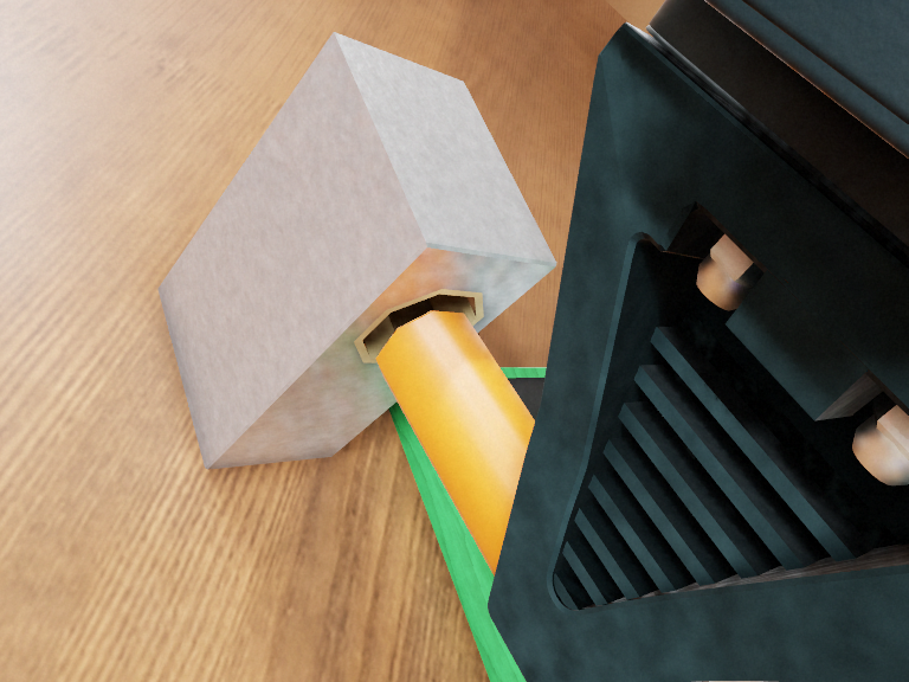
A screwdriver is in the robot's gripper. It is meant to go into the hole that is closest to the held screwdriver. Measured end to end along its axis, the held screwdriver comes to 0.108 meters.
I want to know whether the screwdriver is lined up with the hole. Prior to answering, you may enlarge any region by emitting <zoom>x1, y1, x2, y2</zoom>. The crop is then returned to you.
<zoom>260, 190, 610, 540</zoom>
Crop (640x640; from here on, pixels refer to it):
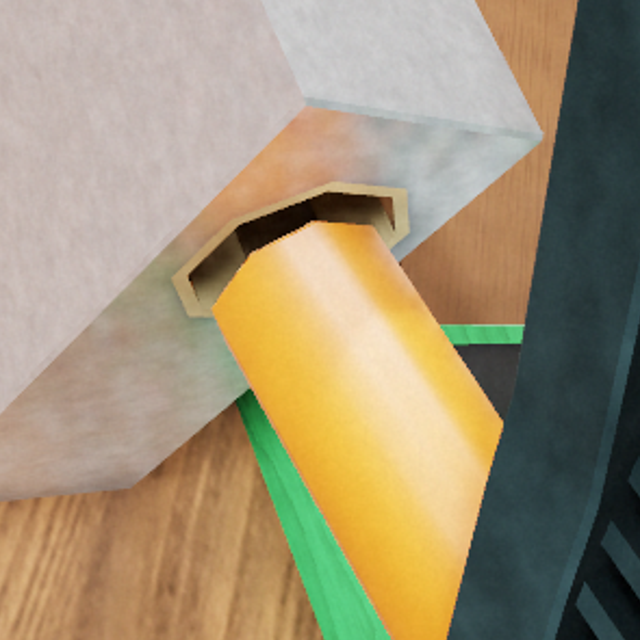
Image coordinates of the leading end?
(294, 278)
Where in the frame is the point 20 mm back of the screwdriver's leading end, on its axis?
(389, 434)
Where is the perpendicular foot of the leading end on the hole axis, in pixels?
(303, 274)
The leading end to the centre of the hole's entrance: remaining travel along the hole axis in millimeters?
2.4 mm
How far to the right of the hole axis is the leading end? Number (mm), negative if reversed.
-1.0
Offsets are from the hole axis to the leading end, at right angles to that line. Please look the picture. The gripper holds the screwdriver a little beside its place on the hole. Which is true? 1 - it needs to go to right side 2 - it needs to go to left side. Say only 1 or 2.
1
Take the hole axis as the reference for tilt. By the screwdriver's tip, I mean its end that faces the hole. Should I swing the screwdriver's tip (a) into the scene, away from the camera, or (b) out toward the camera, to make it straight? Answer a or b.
b
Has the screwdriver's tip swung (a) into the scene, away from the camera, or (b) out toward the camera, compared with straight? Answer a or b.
a
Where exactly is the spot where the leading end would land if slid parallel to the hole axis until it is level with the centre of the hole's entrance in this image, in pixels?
(286, 259)
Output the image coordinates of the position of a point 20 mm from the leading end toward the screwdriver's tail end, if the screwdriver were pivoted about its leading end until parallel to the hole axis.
(367, 455)
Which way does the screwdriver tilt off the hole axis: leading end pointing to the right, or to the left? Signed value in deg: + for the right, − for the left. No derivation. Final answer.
-8
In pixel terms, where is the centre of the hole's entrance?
(295, 254)
